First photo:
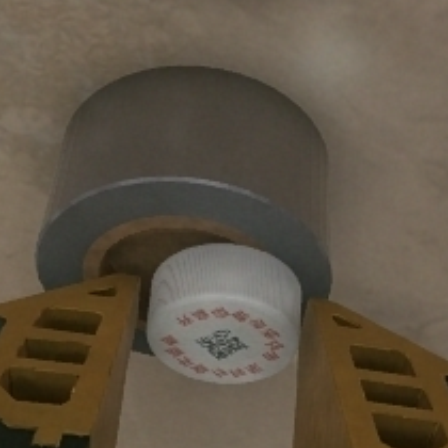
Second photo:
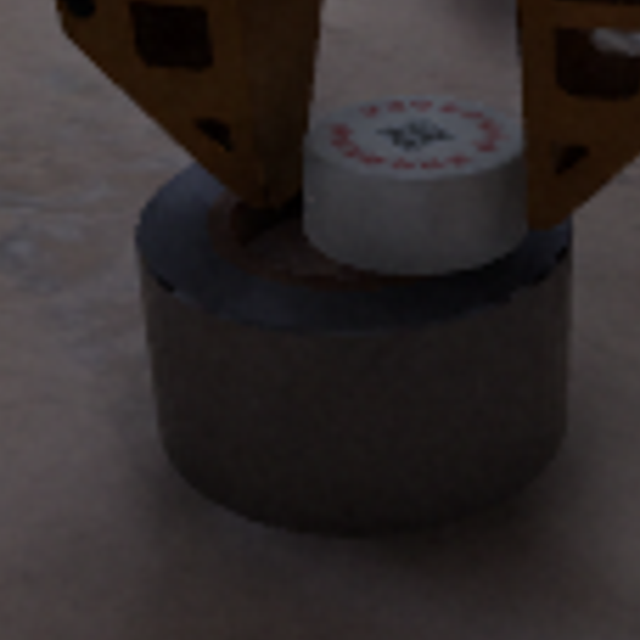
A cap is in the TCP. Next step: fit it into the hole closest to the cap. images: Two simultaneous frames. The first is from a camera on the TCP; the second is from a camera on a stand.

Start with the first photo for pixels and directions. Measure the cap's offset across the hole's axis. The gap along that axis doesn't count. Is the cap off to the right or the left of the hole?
It's off to the right.

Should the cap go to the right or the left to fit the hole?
It should go to the left.

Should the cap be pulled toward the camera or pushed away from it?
pulled

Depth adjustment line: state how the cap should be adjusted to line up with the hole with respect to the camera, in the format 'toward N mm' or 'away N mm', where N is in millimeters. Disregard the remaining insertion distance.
toward 1.3 mm

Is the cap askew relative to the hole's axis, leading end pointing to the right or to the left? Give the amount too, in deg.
0°

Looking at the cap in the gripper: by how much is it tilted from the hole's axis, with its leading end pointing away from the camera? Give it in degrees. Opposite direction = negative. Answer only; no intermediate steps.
+2

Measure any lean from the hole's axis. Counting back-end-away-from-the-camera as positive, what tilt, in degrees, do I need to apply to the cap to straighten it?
2 degrees
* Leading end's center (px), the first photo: [226, 292]
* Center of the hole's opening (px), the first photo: [182, 282]
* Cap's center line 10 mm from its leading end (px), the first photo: [222, 332]
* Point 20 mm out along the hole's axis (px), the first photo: [172, 366]
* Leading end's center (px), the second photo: [416, 222]
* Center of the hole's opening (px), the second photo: [353, 215]
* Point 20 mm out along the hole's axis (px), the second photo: [349, 79]
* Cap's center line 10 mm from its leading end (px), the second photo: [415, 154]
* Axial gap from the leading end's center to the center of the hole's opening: 0.5 mm
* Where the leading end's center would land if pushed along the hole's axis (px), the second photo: [416, 226]
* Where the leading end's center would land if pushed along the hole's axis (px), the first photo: [226, 290]
